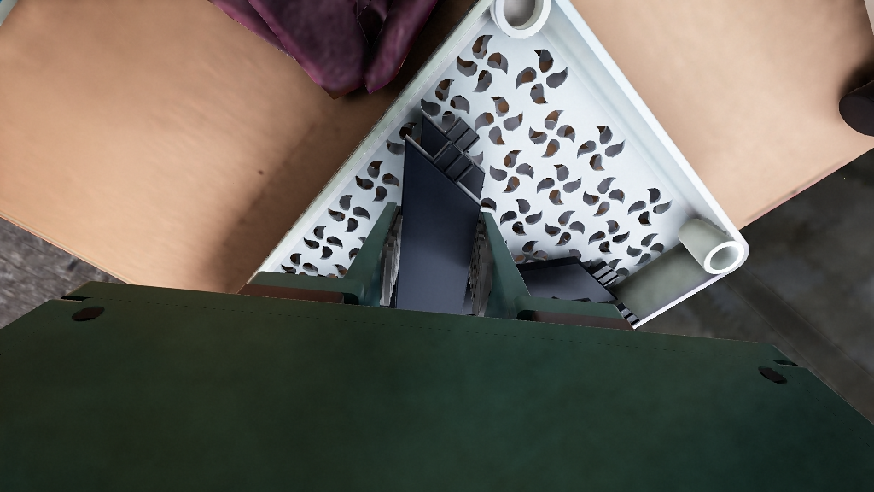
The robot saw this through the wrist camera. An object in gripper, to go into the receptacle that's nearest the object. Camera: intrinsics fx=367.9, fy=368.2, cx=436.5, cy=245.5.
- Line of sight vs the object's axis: 45°
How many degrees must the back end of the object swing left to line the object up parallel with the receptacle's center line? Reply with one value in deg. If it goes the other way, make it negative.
-1
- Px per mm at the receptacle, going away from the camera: 1.3
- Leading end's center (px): (424, 342)
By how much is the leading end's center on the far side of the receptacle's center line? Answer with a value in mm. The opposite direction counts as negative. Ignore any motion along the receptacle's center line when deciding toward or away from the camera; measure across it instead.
1.6
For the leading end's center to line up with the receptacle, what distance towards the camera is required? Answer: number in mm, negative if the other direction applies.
1.6
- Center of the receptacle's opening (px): (426, 324)
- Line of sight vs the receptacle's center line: 45°
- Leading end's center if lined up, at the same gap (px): (425, 340)
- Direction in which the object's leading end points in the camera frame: [0.01, -0.50, 0.86]
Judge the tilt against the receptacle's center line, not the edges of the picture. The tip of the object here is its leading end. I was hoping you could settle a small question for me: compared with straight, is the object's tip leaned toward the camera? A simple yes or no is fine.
No
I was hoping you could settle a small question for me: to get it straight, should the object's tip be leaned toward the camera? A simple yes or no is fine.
Yes
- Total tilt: 3°
